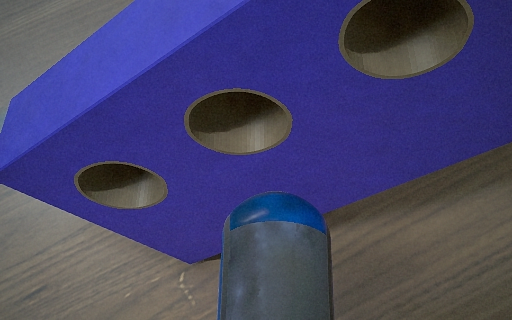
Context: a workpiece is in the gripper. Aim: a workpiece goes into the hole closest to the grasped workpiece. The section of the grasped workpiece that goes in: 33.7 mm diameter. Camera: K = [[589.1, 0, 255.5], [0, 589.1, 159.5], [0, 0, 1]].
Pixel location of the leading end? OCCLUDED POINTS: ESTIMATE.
[275, 200]
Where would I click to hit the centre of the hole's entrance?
[238, 124]
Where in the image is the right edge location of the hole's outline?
[288, 124]
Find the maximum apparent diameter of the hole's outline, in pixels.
99 px
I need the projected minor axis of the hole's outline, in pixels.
61 px
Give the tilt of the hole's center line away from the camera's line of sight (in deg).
53 degrees
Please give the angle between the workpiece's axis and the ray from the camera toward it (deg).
61 degrees
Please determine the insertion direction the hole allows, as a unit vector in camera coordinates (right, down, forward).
[0.01, -0.83, 0.55]
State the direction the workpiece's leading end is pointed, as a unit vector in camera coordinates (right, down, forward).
[0.02, -0.83, 0.55]
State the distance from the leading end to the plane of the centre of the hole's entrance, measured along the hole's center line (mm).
31.1 mm
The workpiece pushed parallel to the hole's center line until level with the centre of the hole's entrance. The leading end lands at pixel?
[274, 123]
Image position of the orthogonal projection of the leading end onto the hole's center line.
[236, 201]
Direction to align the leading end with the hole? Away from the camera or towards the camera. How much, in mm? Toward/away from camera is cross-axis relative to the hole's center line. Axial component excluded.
Away, 0.7 mm
